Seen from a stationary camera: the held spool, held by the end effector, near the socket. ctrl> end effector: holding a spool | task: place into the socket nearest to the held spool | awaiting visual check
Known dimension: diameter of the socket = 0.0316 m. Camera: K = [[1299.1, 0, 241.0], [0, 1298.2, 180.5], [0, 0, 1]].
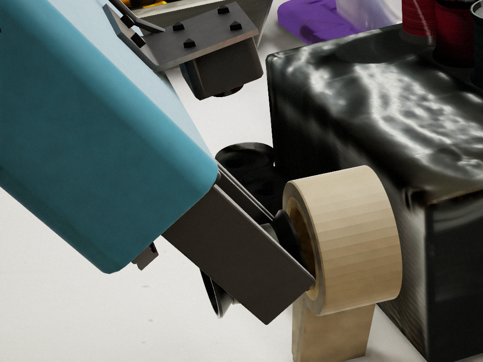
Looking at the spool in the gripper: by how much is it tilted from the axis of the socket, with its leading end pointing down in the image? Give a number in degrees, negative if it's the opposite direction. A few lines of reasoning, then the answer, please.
Leading end at (294, 249)
30 mm back along its center line: (216, 274)
If it were straight, that would be at (215, 267)
The difference has a component of 7.4 px down in the image
At about 2.78 px/mm, that's 7.4 / 2.78 = 2.7 mm
Its tail end leans asin(2.7 / 30) = 5° that way, so its leading end points up in the image
Answer: -5

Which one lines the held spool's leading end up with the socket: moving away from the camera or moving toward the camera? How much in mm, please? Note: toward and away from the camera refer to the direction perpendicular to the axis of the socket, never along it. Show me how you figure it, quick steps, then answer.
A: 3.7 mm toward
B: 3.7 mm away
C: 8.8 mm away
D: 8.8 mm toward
Leading end at (294, 249), socket at (302, 248)
Gap along the axis ≈ 3.6 mm
Pushed straight in, it lands at (304, 247)
Its miss has a component of 2.2 px toward the camera
Scale that way ≈ 0.6 px/mm
Offset = 2.2 / 0.6 = 3.7 mm
Answer: B

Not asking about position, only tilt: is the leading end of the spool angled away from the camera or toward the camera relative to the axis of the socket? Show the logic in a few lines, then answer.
If it were straight, the spool would be seen about 78° from end-on
It's seen about 81° from end-on
Its tail end leans 81 - 78 = 3° away from the camera, so its leading end points toward the camera
Answer: toward
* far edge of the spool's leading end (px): (288, 251)
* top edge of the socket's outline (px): (293, 206)
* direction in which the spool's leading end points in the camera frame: [0.95, -0.29, 0.14]
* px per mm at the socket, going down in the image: 2.7
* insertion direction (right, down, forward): [0.96, -0.20, 0.19]
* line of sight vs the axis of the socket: 77°
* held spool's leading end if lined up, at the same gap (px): (293, 250)
